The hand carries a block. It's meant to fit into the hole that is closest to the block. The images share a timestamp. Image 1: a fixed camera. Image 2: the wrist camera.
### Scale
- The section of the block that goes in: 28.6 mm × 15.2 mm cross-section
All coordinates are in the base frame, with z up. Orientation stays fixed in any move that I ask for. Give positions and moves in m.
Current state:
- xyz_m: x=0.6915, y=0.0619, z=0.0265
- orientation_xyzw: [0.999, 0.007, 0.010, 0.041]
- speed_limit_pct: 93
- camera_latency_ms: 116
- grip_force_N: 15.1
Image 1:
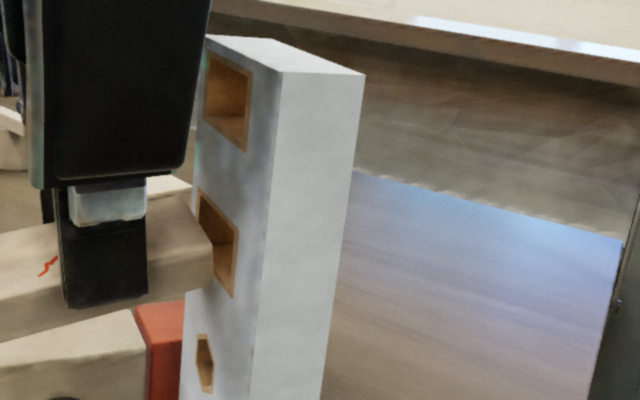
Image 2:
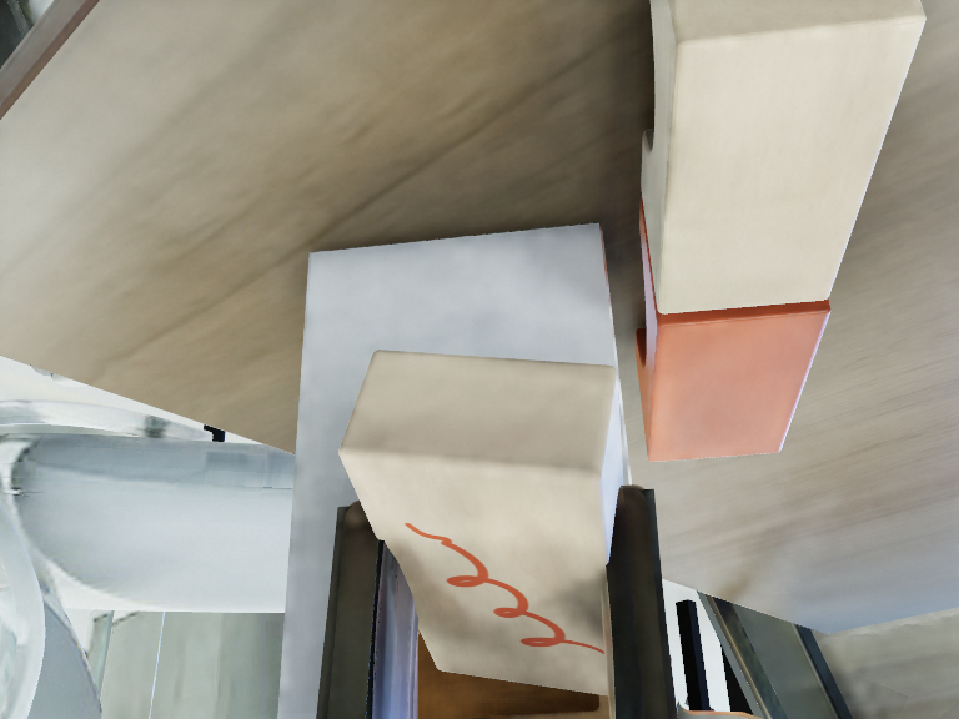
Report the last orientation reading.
[0.999, 0.007, 0.010, 0.041]
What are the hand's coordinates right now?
x=0.6915, y=0.0619, z=0.0265
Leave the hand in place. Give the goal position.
x=0.6915, y=0.0619, z=0.0265
